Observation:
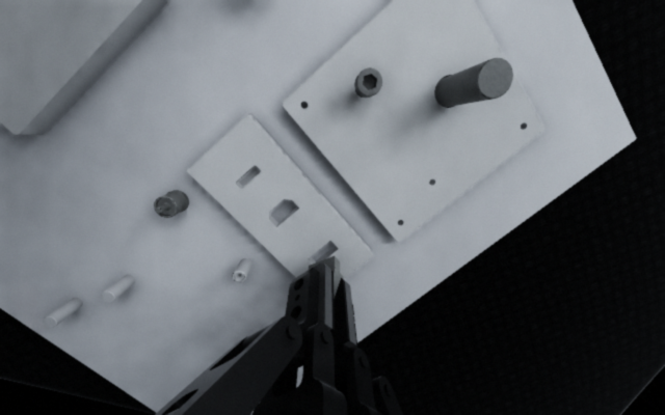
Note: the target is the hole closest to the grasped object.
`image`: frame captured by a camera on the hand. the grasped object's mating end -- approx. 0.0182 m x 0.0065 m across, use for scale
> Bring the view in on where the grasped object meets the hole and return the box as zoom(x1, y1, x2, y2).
zoom(270, 210, 380, 320)
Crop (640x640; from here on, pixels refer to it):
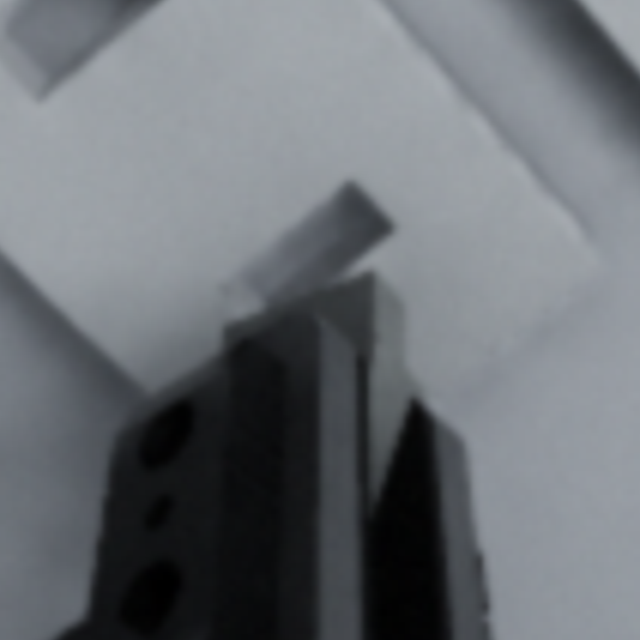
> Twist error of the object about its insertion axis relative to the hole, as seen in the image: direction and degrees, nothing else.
clockwise 10°
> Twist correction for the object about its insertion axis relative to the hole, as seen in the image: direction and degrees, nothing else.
counterclockwise 10°
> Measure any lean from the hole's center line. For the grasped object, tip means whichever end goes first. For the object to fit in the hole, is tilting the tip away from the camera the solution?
Yes
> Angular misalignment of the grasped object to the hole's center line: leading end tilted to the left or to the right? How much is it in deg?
Right, 6°
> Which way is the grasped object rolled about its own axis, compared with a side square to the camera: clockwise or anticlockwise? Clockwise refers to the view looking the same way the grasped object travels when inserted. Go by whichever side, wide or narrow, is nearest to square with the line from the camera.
Anticlockwise
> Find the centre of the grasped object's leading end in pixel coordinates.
[313, 316]
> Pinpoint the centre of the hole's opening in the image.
[306, 259]
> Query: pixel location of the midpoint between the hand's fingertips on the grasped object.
[306, 470]
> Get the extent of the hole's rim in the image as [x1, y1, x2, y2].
[215, 180, 397, 337]
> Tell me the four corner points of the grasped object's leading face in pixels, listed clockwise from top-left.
[222, 325], [375, 268], [406, 307], [255, 362]
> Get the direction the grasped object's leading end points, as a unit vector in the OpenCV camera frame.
[0.02, -0.59, 0.81]
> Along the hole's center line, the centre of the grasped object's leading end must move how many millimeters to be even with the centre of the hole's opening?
10 mm
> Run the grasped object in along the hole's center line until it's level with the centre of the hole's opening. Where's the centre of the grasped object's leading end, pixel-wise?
[310, 272]
